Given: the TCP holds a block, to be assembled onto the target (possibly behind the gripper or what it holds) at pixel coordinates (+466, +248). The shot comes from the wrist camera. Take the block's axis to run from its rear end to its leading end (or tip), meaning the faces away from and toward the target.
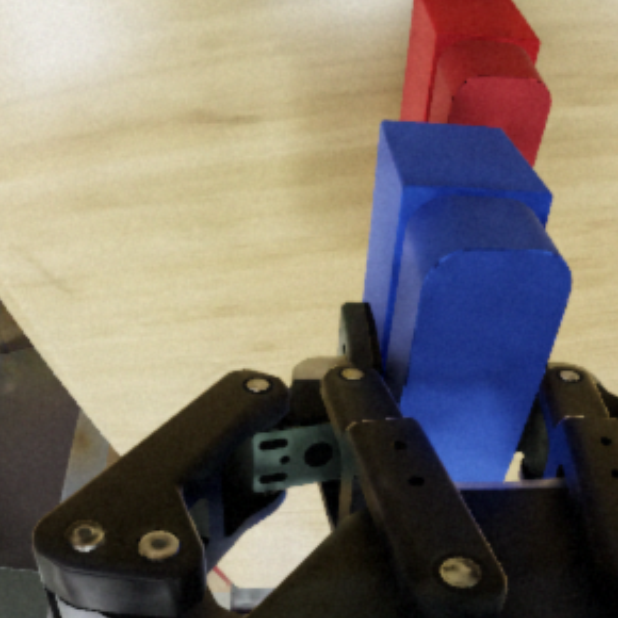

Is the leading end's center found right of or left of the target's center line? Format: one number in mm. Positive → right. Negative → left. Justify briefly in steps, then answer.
Leading end at (411, 329), target at (466, 248)
Gap along the axis ≈ 25.9 mm
Pushed straight on, it lands at (402, 265)
Its miss has a component of 66.4 px left
Scale that way ≈ 3.13 px/mm
Offset = 66.4 / 3.13 = 21.2 mm
Final answer: -21.2
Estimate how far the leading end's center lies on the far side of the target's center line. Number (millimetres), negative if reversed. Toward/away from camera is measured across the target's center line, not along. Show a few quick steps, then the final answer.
Leading end at (411, 329), target at (466, 248)
Gap along the axis ≈ 25.9 mm
Pushed straight on, it lands at (402, 265)
Its miss has a component of 4.2 px farther from the camera
Scale that way ≈ 2.15 px/mm
Offset = 4.2 / 2.15 = 2.0 mm
Final answer: +2.0
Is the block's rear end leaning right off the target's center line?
Yes
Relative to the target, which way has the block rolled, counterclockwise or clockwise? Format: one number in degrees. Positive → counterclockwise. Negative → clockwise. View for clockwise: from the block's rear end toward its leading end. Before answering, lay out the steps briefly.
Across its leading end, its midline runs from (359, 328) to (462, 330)
Matched to the target, that would run from (358, 329) to (463, 329)
So it's rolled about 1° clockwise
Final answer: -1
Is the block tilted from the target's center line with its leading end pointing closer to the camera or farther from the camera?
Farther
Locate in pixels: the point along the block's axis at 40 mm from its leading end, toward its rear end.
(433, 429)
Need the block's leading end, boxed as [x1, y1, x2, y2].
[341, 119, 502, 469]
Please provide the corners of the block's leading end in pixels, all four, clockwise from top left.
(380, 119), (502, 127), (427, 469), (341, 469)
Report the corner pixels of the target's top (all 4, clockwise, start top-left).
(454, 72), (560, 80), (469, 360), (396, 361)
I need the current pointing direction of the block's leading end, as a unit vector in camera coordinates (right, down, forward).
[0.02, -0.53, 0.85]
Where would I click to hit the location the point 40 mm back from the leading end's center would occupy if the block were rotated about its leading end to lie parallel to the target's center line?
(427, 452)
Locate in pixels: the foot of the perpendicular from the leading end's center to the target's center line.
(482, 312)
